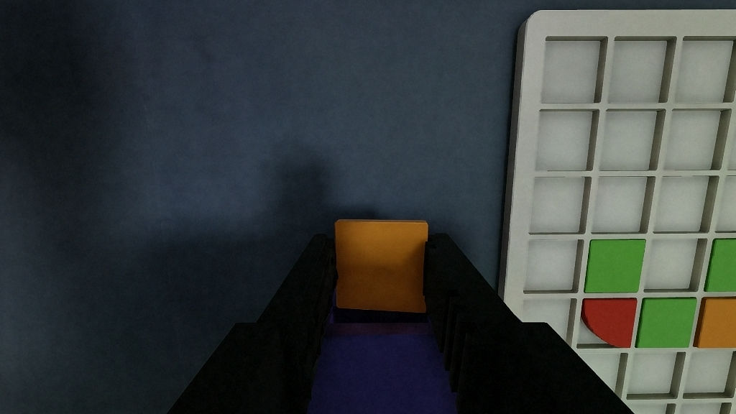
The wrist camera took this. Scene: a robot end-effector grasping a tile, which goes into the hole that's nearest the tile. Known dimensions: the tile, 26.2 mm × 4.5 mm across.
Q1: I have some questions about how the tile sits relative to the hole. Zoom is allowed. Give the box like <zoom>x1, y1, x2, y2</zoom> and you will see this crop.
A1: <zoom>280, 160, 500, 380</zoom>
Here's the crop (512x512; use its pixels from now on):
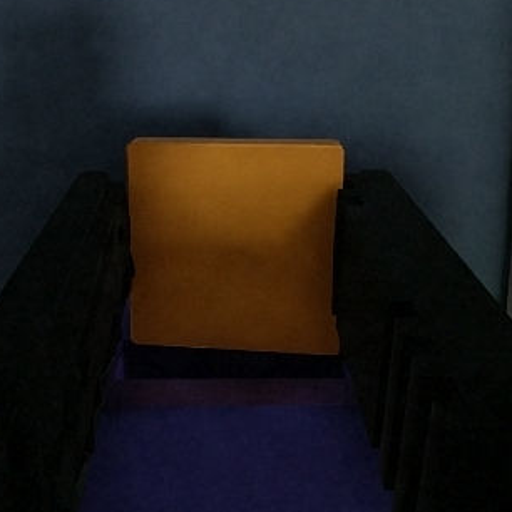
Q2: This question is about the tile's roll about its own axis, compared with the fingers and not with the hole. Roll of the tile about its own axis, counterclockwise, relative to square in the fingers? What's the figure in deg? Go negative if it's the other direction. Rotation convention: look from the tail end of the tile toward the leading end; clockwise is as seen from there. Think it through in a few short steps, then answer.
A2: Across its leading end, its midline runs from [134, 336] to [337, 347]
Square in the fingers, that would run from [132, 341] to [336, 341]
So it's rolled about 6° clockwise
So: -6
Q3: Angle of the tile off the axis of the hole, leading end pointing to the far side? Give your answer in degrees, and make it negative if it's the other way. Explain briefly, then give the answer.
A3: Leading end at [234, 341]
20 mm back along its center line: [233, 190]
If it were straight, that would be at [234, 190]
The difference has a component of 0.5 px to the far side
At about 2.17 px/mm, that's 0.5 / 2.17 = 0.2 mm
Its tail end leans asin(0.2 / 20) = 1° that way, so its leading end points to the near side
So: -1
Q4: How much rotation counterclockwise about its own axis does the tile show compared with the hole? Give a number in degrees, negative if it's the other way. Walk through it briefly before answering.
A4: Across its leading end, its midline runs from [134, 336] to [337, 347]
Matched to the hole, that would run from [132, 342] to [335, 340]
So it's rolled about 7° clockwise
So: -7
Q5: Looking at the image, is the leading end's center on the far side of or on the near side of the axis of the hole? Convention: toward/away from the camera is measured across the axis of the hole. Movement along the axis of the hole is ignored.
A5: near side
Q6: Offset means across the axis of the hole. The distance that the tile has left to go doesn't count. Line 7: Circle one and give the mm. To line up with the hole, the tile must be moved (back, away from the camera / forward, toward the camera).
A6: Back, away from the camera, 1.8 mm
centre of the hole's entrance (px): [235, 357]
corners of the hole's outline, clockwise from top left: [124, 339], [344, 338], [362, 378], [113, 379]
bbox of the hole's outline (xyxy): [113, 338, 362, 379]
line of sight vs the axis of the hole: 59°
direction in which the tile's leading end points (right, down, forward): [0.01, 0.99, 0.12]
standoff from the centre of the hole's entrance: 3.3 mm
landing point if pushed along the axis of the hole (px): [234, 365]
